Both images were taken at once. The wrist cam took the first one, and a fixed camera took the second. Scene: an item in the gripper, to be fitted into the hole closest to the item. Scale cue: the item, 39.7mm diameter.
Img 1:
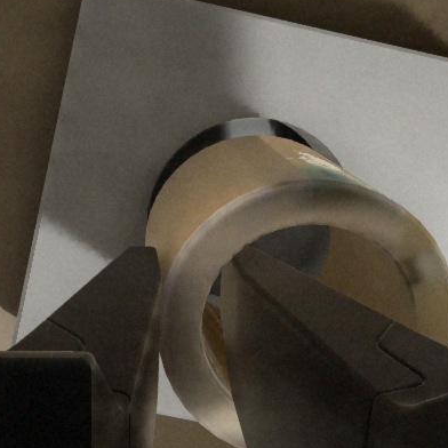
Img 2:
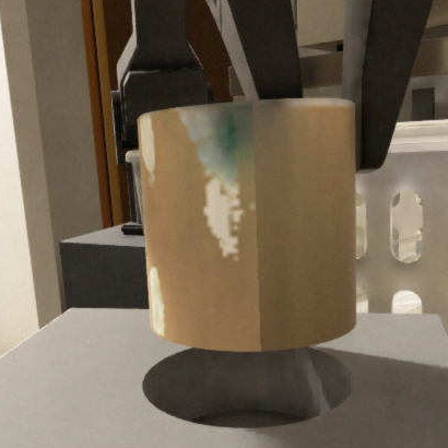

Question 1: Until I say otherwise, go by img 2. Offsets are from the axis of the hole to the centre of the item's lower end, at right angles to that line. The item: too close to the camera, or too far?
Too far
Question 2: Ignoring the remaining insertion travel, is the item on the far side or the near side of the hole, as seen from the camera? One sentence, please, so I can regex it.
It is on the far side.
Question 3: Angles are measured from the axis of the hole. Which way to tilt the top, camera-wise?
Toward the camera.
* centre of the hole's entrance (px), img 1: (251,222)
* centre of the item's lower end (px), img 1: (253,243)
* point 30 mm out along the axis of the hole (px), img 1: (287,260)
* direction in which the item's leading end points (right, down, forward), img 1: [0.00, -0.23, 0.97]
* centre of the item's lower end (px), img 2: (251,319)
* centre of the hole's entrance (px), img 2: (245,376)
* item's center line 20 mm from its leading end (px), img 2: (247,218)
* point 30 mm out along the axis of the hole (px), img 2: (238,228)
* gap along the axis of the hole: 11.5 mm
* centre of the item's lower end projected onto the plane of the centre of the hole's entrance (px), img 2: (253,373)
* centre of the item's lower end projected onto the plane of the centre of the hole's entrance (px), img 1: (242,230)
